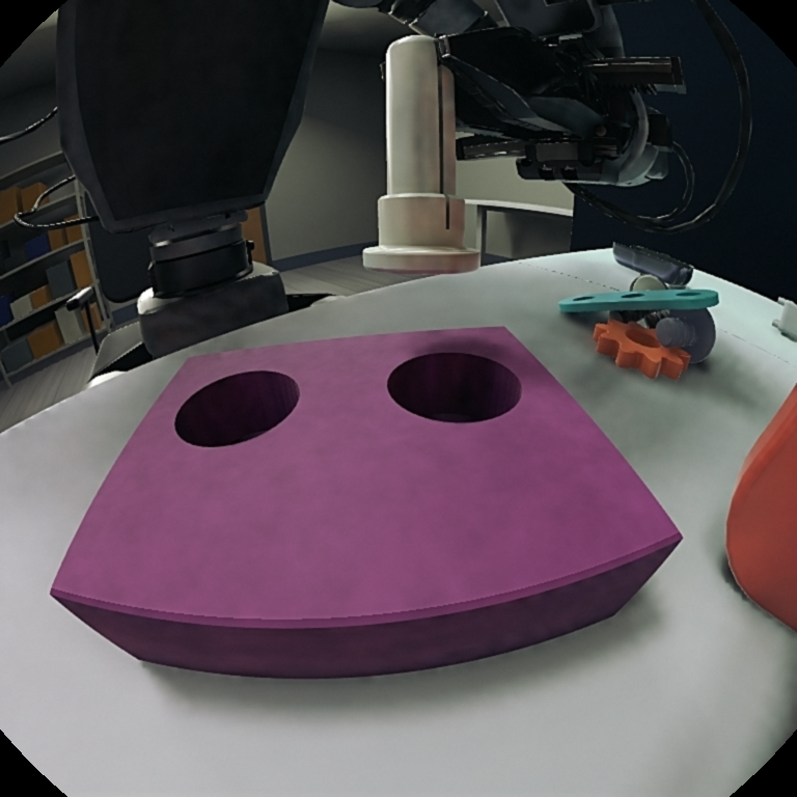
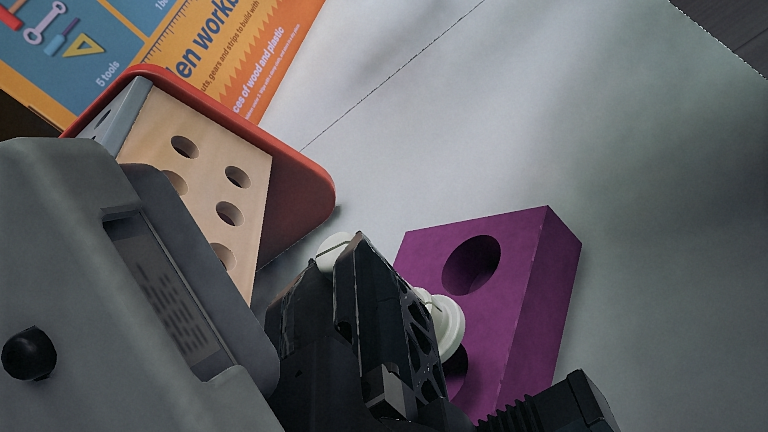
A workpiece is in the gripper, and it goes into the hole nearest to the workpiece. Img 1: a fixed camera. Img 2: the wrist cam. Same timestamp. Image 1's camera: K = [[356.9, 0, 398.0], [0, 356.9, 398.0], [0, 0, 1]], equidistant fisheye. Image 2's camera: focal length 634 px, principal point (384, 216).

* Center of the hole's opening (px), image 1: (454, 382)
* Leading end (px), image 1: (421, 270)
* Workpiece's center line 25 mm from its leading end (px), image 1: (421, 167)
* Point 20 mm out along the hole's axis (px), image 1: (458, 297)
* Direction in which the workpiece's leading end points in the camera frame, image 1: [0.01, 0.89, 0.46]
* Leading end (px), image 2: (434, 335)
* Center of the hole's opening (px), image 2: (435, 373)
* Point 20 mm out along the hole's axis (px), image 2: (403, 349)
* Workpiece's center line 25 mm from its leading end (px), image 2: (394, 301)
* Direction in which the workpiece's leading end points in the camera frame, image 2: [0.59, 0.56, 0.58]
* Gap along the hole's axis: 22.3 mm
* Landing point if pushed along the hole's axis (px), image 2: (470, 363)
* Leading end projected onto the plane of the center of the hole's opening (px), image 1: (422, 353)
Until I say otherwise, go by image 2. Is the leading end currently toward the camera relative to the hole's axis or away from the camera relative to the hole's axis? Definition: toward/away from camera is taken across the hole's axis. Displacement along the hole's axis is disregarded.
Toward
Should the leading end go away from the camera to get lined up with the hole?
Yes
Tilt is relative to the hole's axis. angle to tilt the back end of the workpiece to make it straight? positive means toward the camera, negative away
-6°
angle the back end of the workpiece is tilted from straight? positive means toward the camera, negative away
+6°
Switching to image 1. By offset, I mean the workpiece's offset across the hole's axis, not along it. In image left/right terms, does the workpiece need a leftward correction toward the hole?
No
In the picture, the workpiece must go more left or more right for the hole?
More right
